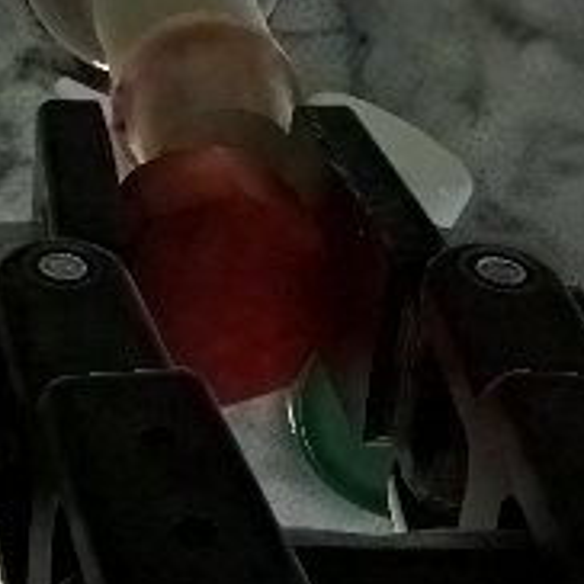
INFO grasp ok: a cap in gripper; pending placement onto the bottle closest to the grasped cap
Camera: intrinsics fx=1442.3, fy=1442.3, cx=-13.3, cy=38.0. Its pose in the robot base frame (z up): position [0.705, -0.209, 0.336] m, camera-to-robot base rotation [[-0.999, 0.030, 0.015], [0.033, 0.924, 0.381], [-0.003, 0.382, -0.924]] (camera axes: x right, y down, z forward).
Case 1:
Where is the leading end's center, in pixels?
(198, 246)
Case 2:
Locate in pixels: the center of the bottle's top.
(227, 174)
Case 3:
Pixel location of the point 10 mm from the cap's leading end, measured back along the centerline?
(214, 287)
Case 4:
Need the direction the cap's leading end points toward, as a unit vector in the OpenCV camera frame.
[-0.03, -0.29, 0.96]
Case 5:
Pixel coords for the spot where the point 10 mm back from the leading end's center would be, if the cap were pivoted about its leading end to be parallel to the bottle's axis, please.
(211, 295)
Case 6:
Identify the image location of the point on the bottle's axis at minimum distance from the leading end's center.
(252, 250)
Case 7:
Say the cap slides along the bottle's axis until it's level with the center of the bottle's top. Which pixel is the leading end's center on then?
(179, 170)
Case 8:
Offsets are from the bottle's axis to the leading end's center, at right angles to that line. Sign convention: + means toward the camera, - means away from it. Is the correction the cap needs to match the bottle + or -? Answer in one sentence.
The correction is -.
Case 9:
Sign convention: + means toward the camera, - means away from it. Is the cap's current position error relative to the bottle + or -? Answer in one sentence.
The error is +.
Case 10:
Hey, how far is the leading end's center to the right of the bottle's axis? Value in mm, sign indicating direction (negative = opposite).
-6
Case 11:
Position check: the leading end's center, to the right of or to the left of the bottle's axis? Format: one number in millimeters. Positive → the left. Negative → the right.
6
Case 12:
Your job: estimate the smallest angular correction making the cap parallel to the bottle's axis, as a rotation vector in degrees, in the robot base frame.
[-6, 2, 0]
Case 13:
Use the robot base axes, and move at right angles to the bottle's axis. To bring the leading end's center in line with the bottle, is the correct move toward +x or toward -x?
-x
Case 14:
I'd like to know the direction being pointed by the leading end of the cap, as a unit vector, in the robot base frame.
[0.04, 0.10, -0.99]
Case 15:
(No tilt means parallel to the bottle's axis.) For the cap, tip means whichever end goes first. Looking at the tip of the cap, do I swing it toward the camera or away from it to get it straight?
Toward
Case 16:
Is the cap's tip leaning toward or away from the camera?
It's leaning away from the camera.
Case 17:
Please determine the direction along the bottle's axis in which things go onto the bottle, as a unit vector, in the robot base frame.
[0.00, 0.00, -1.00]
